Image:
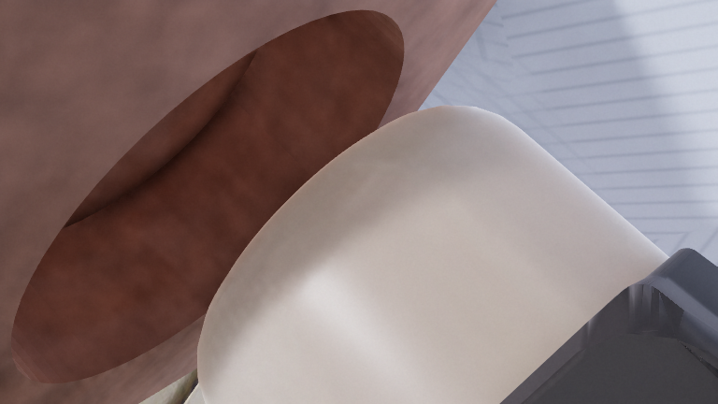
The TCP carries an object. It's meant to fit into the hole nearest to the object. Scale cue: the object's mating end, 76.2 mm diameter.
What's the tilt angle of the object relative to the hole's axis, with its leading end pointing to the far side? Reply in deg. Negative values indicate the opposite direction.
1
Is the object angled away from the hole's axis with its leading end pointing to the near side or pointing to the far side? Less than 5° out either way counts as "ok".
ok
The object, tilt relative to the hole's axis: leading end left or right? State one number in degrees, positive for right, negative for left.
0
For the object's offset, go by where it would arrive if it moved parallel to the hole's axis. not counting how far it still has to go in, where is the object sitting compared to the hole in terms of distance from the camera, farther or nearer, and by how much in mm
farther, 18.9 mm
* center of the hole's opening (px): (232, 208)
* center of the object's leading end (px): (320, 223)
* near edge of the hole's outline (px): (143, 135)
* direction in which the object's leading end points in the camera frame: [-0.69, -0.68, 0.25]
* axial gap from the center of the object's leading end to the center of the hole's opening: 7.7 mm
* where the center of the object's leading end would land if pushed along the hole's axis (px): (292, 195)
